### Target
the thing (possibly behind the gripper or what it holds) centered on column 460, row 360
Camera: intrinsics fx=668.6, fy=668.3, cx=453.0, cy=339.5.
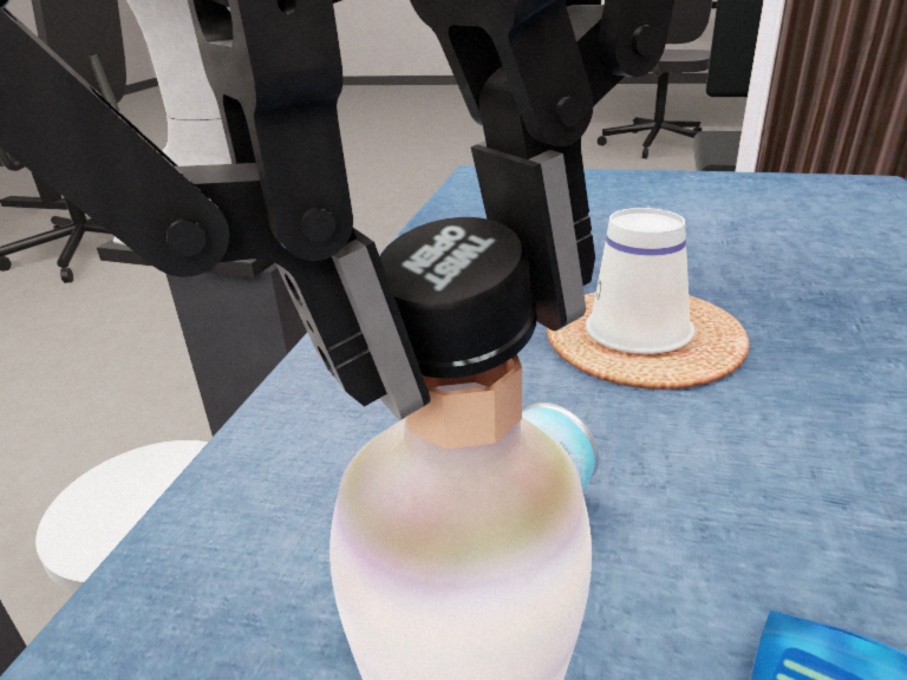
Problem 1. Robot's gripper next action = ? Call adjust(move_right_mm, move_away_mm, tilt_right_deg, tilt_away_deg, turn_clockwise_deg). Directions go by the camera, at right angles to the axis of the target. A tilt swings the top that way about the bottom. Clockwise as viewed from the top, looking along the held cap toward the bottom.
adjust(-0.2, 0.0, 7, 11, 0)
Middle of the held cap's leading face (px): [459, 323]
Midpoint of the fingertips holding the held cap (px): [466, 326]
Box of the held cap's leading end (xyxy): [384, 277, 537, 378]
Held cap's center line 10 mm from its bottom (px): [451, 286]
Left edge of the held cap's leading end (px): [383, 334]
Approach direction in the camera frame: [0.05, 0.87, 0.50]
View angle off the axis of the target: 58°
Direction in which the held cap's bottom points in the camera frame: [0.17, 0.74, 0.65]
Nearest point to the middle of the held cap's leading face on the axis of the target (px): [458, 323]
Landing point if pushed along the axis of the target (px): [461, 360]
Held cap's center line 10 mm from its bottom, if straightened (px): [457, 280]
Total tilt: 13°
